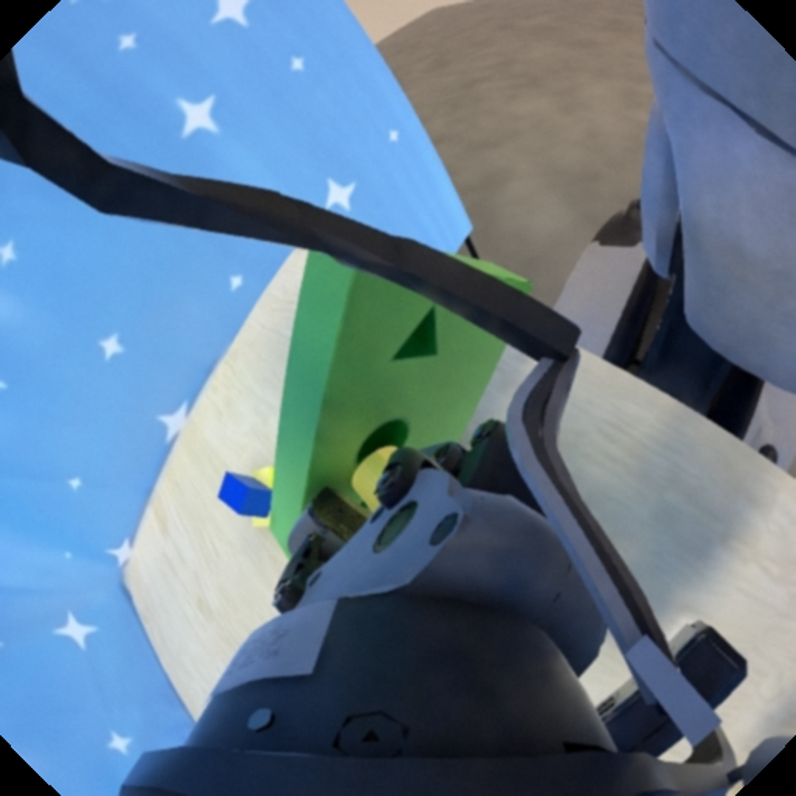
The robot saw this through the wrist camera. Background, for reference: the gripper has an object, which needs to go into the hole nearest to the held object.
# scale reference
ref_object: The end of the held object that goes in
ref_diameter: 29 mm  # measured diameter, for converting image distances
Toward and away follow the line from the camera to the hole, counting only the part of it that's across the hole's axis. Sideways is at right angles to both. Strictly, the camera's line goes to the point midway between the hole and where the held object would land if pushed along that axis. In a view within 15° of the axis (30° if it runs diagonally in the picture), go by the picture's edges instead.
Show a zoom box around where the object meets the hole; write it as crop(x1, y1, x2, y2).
crop(270, 380, 430, 540)
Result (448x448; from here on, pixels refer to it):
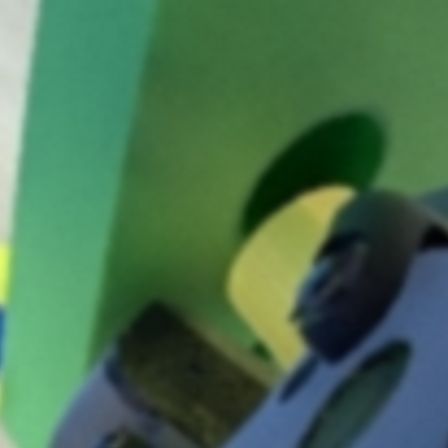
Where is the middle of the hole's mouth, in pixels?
(315, 186)
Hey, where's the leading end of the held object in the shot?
(297, 251)
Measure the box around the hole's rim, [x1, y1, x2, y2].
[241, 113, 385, 255]
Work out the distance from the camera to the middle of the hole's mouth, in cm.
16.3 cm
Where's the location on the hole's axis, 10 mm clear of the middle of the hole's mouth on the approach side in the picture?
(354, 227)
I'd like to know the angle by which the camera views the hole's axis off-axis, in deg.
61°
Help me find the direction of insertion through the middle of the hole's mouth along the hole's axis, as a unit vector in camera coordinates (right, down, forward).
[-0.63, -0.56, 0.54]
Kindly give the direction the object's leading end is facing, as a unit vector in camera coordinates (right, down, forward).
[-0.62, -0.55, 0.56]
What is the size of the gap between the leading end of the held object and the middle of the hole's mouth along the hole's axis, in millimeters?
0.7 mm
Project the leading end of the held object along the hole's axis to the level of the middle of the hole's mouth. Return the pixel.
(294, 248)
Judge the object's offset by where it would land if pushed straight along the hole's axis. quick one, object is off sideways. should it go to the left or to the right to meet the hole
to the right
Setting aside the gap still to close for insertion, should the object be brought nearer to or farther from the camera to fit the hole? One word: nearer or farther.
nearer
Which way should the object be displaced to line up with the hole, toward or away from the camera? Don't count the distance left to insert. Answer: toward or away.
toward
